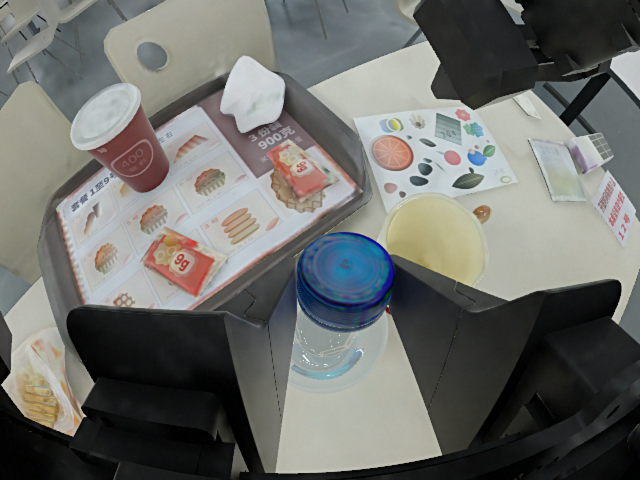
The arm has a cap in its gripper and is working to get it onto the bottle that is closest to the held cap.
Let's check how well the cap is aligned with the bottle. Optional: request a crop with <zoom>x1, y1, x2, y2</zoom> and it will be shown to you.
<zoom>210, 200, 390, 380</zoom>
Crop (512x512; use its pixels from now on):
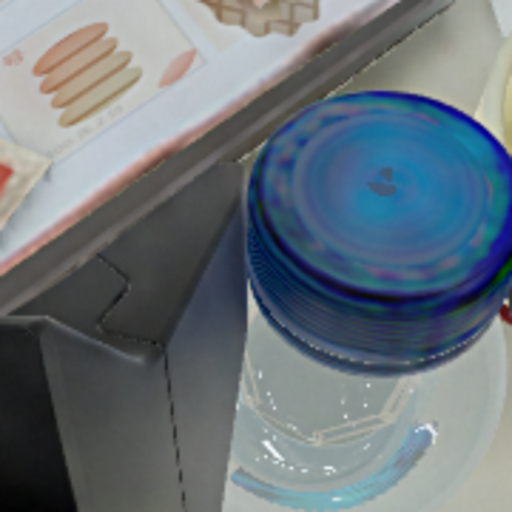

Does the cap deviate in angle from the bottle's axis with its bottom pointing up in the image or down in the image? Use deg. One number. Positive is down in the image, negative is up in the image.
23

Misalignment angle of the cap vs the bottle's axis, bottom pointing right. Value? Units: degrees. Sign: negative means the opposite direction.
-1

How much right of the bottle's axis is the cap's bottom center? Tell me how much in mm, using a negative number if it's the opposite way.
6

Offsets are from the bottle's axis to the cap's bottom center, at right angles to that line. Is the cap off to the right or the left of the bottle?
It's off to the right.

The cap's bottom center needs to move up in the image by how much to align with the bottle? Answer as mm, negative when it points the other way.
-9
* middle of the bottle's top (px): (330, 341)
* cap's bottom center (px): (377, 263)
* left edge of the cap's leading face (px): (246, 261)
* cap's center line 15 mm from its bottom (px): (389, 188)
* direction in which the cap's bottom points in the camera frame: [-0.03, 0.69, 0.73]
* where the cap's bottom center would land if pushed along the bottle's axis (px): (371, 275)
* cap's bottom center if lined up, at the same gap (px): (333, 334)
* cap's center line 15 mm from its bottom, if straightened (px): (390, 238)
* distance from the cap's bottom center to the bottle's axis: 10 mm
